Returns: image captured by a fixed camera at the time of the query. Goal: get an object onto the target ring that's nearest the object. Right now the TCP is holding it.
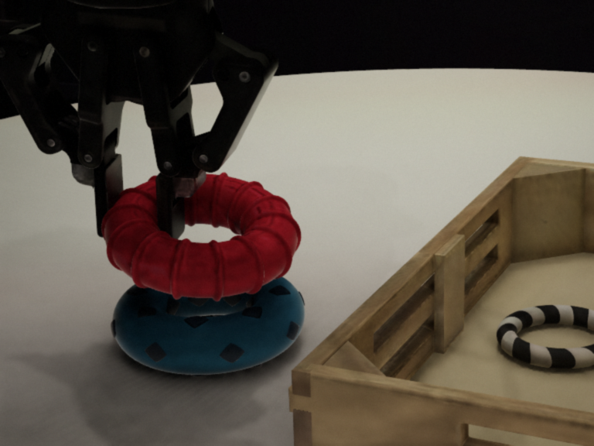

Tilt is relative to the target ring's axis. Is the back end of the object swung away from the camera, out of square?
No
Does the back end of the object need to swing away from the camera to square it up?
Yes
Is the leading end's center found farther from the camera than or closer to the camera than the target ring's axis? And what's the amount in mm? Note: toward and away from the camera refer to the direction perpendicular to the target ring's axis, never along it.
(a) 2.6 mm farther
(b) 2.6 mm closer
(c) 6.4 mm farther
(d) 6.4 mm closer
b
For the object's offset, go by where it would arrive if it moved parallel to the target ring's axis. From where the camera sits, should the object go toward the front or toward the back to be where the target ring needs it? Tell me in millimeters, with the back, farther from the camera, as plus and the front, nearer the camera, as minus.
+2.6 mm
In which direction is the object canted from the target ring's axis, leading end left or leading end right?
Left
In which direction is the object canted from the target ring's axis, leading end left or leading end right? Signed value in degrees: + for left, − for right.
6
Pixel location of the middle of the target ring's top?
[207, 289]
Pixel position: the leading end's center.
[200, 258]
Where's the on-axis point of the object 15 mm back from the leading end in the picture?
[201, 231]
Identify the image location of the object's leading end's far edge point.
[199, 216]
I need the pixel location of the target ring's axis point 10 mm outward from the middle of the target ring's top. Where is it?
[206, 270]
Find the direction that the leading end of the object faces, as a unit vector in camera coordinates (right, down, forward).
[-0.07, 0.86, 0.50]
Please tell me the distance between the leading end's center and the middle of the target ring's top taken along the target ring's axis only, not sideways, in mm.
17.9
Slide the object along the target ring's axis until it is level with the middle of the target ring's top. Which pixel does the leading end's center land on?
[202, 291]
